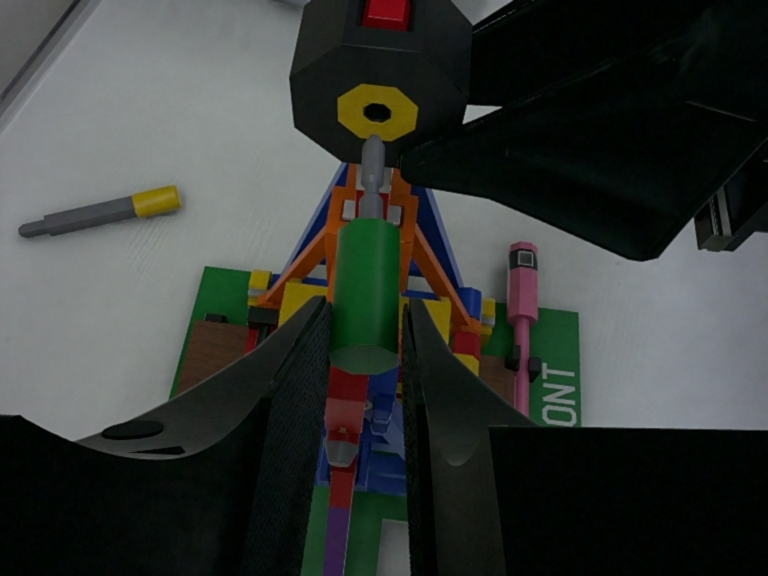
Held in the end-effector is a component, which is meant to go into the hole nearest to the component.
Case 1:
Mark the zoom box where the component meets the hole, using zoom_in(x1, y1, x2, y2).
zoom_in(300, 80, 450, 230)
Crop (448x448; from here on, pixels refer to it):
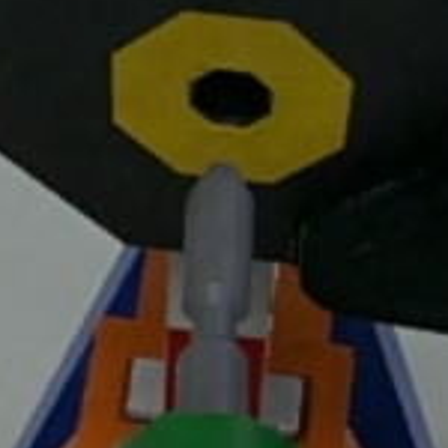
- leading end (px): [222, 171]

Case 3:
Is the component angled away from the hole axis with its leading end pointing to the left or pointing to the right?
left

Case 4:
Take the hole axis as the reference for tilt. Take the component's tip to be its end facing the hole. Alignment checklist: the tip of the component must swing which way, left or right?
right
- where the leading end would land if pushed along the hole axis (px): [231, 96]
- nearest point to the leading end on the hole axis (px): [221, 175]
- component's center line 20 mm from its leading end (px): [214, 341]
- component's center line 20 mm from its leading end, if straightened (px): [199, 353]
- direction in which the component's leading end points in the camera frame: [0.03, -0.85, 0.53]
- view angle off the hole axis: 49 degrees
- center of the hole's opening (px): [230, 100]
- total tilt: 6 degrees
